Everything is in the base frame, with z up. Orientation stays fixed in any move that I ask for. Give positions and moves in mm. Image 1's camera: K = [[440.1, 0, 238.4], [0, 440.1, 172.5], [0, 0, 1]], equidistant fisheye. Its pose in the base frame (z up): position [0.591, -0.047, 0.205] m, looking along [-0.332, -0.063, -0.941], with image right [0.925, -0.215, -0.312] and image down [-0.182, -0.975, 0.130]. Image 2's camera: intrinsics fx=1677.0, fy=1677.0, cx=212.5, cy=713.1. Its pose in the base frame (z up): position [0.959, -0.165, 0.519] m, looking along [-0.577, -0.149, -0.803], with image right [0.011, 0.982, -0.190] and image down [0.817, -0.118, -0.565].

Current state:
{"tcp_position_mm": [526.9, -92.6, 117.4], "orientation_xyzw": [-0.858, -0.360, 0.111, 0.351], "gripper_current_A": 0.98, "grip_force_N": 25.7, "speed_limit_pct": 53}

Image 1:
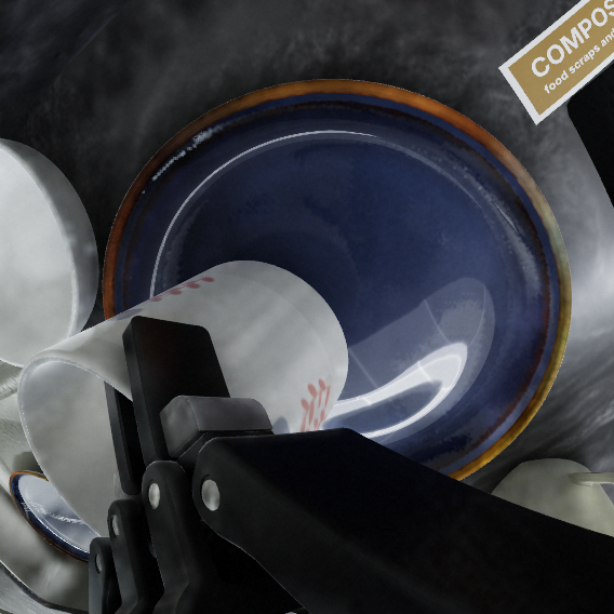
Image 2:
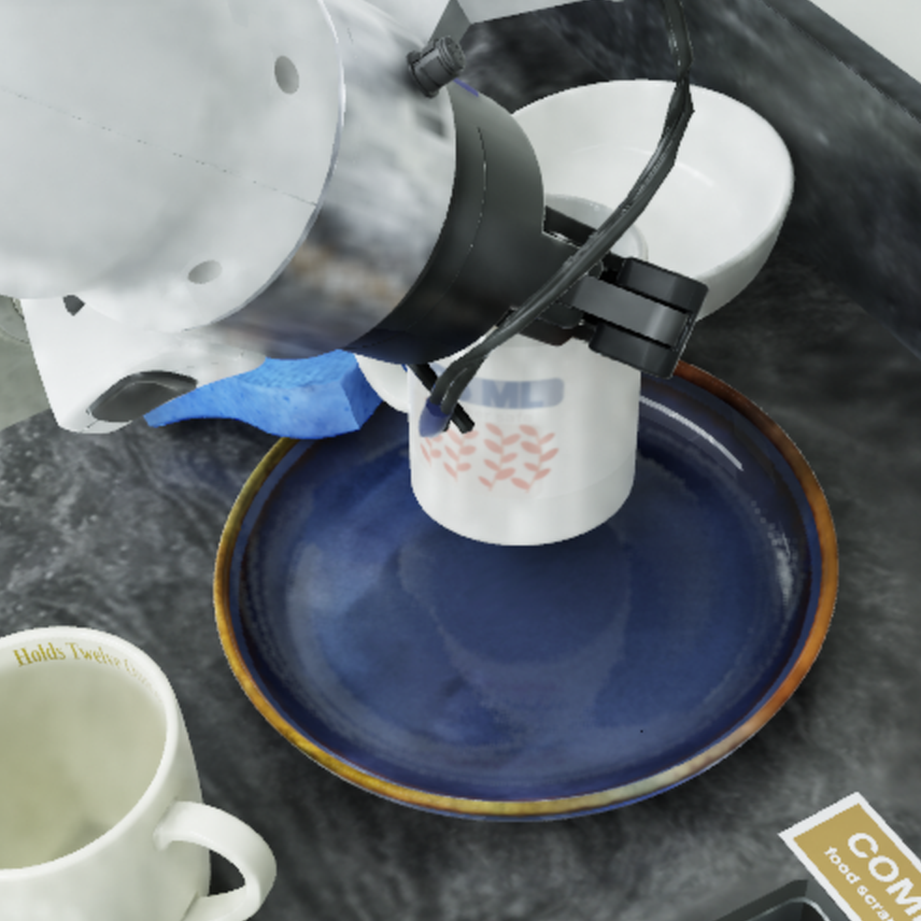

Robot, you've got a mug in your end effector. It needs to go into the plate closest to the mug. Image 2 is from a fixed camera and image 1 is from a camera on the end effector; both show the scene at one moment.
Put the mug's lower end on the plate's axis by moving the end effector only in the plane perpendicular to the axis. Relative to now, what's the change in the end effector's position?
[26.1, -5.8, 0.0]
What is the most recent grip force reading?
25.7 N
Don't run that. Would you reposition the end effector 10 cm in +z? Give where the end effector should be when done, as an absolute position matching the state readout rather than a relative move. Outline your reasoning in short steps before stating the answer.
Now at [526.9, -92.6, 117.4]
Move by [0.0, 0.0, 100.0]
x: 526.9 + 0.0 = 526.9
y: -92.6 + 0.0 = -92.6
z: 117.4 + 100.0 = 217.4
Final answer: [526.9, -92.6, 217.4]
